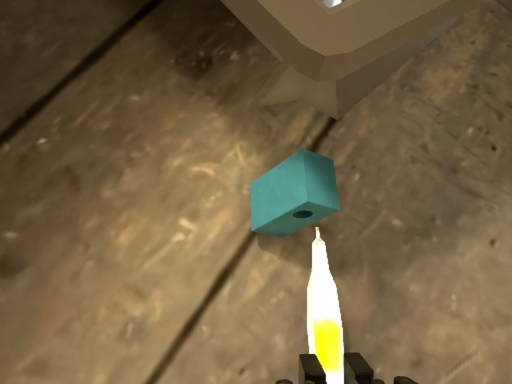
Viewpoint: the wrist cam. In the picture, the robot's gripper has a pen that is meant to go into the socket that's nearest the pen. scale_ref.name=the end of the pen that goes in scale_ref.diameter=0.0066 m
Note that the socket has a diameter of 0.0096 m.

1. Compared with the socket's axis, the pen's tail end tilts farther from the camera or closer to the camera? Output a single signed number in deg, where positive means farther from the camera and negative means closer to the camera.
6

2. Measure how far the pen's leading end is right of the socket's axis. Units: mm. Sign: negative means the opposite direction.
6

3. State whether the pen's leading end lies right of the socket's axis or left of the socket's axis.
Right

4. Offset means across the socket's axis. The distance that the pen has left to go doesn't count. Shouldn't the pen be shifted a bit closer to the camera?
Yes

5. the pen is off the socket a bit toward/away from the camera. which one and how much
away, 4 mm
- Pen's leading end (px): (317, 227)
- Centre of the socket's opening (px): (302, 214)
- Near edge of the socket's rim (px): (302, 210)
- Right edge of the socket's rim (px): (312, 213)
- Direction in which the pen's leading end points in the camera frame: [-0.03, -0.94, 0.33]
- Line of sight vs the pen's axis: 75 degrees
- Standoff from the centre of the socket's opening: 6 mm
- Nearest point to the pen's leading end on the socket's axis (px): (303, 225)
